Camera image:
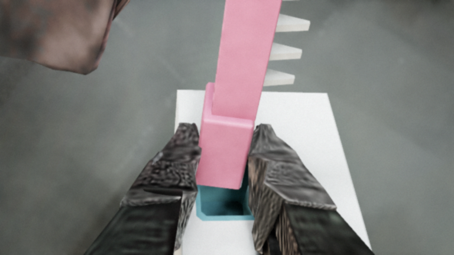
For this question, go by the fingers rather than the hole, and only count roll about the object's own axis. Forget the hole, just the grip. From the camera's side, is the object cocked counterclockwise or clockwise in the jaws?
clockwise
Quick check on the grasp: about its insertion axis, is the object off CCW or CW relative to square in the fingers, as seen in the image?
CW
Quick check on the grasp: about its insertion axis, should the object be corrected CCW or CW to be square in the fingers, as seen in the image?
CCW
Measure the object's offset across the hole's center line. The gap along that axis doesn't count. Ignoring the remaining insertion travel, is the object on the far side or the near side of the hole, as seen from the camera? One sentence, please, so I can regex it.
It is on the far side.
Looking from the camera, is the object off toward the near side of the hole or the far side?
Far side
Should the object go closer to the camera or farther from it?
Closer
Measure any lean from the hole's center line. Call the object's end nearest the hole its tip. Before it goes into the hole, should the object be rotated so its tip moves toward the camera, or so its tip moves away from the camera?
It should be rotated so its tip moves away from the camera.
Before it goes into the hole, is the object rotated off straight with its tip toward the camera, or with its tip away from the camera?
It's rotated with its tip toward the camera.
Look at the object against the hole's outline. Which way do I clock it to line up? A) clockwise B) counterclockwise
B
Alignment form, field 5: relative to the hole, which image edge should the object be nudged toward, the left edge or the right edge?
Right edge
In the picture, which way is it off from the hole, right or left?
left
